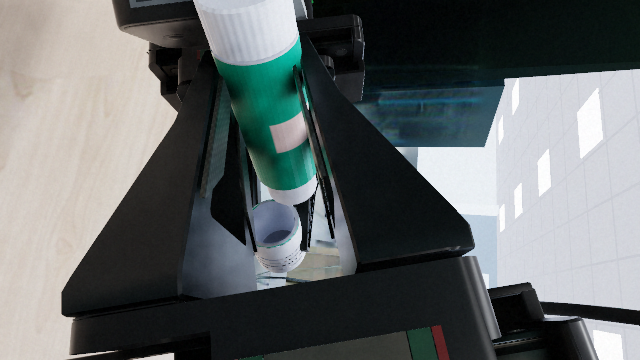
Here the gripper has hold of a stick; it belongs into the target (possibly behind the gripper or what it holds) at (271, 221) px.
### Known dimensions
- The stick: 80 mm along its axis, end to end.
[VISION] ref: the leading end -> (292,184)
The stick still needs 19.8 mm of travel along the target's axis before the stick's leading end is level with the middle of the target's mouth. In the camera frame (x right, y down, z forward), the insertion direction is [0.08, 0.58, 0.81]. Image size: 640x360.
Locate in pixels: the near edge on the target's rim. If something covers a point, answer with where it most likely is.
(276,242)
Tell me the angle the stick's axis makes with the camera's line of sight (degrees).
38.1 deg
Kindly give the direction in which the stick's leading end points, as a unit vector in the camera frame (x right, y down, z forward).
[0.10, 0.61, 0.79]
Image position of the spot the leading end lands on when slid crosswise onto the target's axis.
(262,197)
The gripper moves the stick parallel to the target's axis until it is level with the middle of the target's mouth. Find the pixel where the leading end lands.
(298,210)
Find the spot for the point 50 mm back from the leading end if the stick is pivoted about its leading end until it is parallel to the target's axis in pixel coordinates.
(269,88)
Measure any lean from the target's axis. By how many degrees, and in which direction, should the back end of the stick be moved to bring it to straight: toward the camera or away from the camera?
2.1°, toward the camera
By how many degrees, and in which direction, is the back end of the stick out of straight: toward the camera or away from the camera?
2.1°, away from the camera
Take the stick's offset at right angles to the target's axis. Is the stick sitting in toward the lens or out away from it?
out
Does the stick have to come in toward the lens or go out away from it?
in
